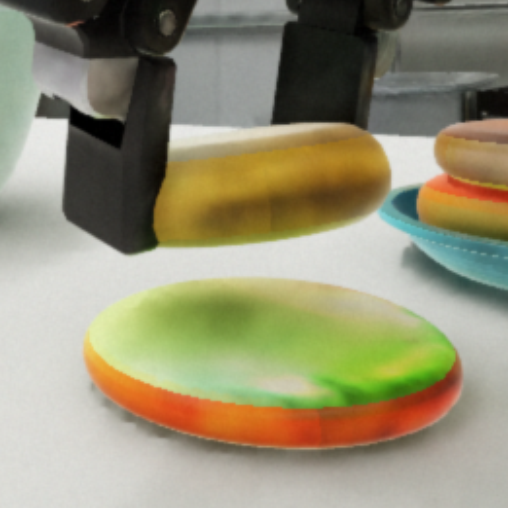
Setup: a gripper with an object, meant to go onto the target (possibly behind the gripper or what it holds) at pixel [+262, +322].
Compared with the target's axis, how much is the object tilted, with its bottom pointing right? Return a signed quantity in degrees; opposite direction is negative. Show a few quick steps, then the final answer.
Bottom at (236, 228)
10 mm back along its center line: (228, 180)
If it were straight, that would be at (235, 180)
The difference has a component of 6.2 px left
At about 4.92 px/mm, that's 6.2 / 4.92 = 1.3 mm
Its tail end leans asin(1.3 / 10) = 7° that way, so its bottom points right
So: +7
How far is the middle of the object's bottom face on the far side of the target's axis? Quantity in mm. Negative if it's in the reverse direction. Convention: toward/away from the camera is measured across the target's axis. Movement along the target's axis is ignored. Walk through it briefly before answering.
Bottom at (236, 228), target at (262, 322)
Gap along the axis ≈ 18.3 mm
Pushed straight on, it lands at (240, 316)
Its miss has a component of 4.0 px away from the camera
Scale that way ≈ 1.62 px/mm
Offset = 4.0 / 1.62 = 2.5 mm
So: +2.5
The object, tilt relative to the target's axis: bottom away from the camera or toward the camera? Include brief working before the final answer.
If it were straight, the object would be seen about 77° from end-on
It's seen about 82° from end-on
Its tail end leans 82 - 77 = 5° away from the camera, so its bottom points toward the camera
So: Toward
